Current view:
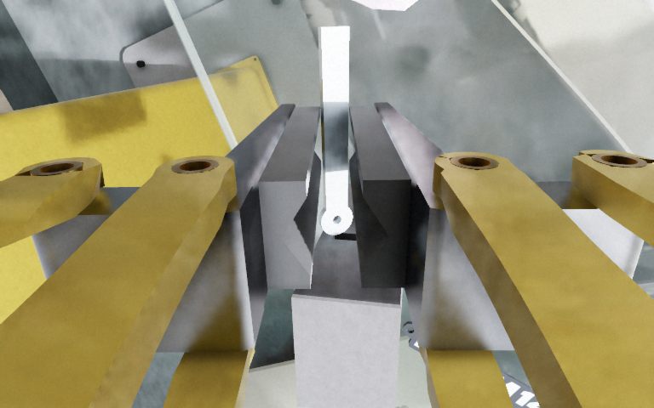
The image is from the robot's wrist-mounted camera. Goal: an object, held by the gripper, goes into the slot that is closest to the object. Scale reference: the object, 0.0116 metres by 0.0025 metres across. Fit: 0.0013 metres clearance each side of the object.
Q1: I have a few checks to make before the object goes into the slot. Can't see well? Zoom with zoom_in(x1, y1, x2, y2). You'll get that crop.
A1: zoom_in(250, 120, 410, 280)
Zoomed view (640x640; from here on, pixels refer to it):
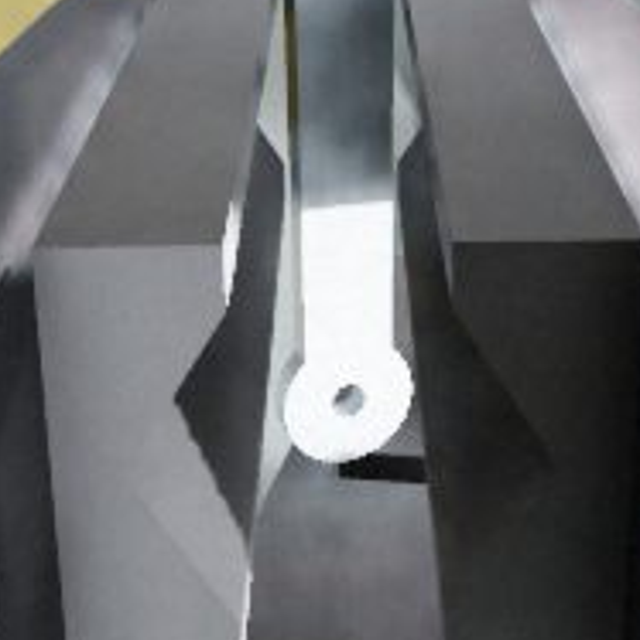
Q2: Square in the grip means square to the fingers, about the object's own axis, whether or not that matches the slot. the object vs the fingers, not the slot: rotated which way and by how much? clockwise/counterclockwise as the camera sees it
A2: counterclockwise, 22.4°
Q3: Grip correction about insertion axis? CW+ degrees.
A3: +22.4°
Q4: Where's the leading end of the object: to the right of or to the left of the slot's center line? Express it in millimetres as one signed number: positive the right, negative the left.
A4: -6.2
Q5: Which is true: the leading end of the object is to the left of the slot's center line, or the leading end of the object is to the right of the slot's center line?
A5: Left
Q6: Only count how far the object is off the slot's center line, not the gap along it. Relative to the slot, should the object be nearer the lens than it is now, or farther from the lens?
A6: Nearer
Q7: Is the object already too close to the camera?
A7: No
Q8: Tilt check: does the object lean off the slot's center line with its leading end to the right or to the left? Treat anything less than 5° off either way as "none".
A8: none
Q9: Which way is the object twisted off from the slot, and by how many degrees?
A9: Counterclockwise, 32.5°
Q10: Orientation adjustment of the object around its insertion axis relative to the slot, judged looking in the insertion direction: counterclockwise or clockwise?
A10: clockwise
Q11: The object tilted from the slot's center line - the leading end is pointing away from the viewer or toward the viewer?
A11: Away
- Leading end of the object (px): (344, 453)
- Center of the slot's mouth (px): (416, 469)
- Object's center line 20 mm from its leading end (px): (341, 241)
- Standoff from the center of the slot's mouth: 0.2 mm
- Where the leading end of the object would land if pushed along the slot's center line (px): (344, 454)
